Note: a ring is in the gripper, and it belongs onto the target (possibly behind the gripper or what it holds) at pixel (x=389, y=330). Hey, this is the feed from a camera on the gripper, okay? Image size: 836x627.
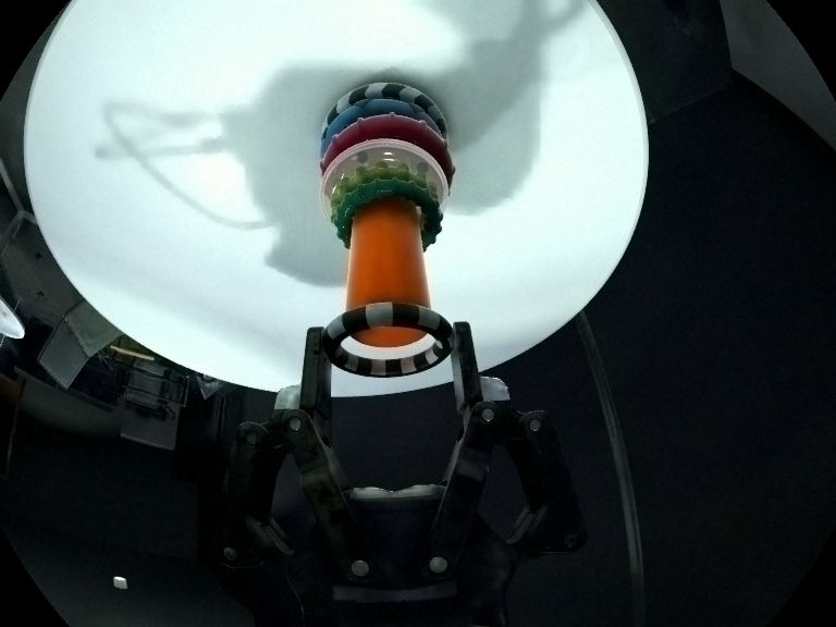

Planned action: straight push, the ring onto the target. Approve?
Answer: Not yet. Move the ring 2.9 mm nearer to the camera. Then push it straight on.
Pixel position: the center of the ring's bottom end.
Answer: (387, 336)
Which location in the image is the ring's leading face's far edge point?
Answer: (389, 362)
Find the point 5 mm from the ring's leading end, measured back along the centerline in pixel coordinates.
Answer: (388, 346)
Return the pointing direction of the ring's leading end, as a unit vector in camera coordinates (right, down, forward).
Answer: [-0.09, -0.84, 0.54]
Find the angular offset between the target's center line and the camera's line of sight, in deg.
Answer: 60°
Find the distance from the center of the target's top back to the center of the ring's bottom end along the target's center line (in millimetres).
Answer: 1.2 mm
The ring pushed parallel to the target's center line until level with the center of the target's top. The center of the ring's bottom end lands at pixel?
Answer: (387, 333)
